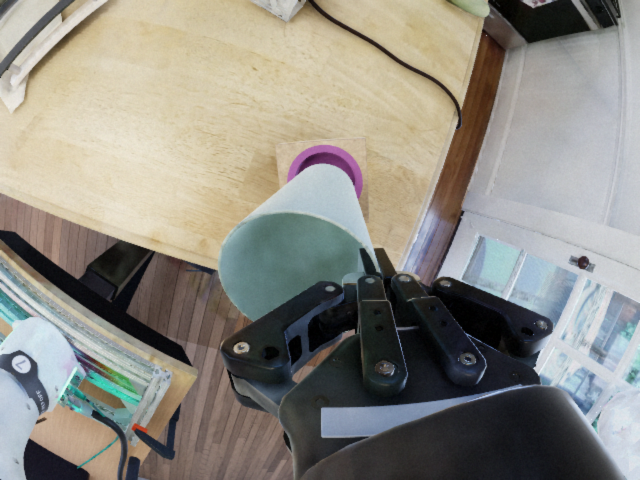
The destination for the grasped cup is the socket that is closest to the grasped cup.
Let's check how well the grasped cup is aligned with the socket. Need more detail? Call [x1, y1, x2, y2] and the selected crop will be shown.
[220, 110, 430, 320]
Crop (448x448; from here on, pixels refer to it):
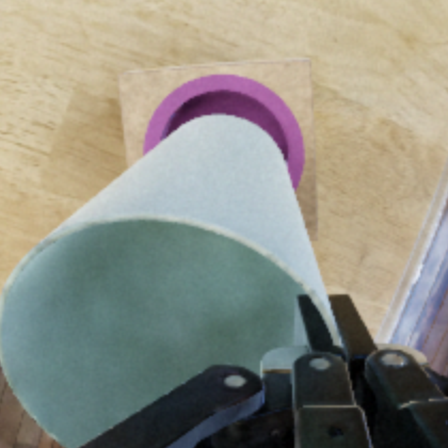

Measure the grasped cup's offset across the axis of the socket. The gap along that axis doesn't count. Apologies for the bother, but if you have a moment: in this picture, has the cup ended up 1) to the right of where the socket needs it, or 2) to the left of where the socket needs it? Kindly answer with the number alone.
1

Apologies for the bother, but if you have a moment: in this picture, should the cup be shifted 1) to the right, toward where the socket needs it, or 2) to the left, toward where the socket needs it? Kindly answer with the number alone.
2

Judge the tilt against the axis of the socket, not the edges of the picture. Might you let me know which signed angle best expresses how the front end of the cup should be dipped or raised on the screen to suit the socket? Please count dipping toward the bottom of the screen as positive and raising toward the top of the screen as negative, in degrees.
+9.5°

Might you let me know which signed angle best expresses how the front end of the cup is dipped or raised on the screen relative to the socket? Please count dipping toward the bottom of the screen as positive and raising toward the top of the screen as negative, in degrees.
-9.5°

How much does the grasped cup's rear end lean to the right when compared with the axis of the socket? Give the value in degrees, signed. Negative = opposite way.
-0.6

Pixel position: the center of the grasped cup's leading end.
(221, 175)

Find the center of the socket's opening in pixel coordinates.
(223, 155)

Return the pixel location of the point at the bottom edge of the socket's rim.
(222, 217)

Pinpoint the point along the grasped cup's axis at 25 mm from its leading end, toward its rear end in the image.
(214, 200)

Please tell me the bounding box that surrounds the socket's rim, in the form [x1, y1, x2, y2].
[159, 90, 288, 217]

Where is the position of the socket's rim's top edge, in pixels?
(223, 90)

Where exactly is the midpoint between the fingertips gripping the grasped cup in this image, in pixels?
(319, 326)

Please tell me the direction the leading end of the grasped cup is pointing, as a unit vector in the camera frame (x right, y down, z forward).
[0.13, -0.53, 0.84]

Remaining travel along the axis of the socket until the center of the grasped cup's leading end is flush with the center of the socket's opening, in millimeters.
Hard to tell from nearly end-on: probably 17 to 48 mm. A side view would settle it.

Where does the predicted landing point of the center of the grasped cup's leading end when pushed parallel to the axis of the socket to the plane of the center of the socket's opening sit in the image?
(230, 156)
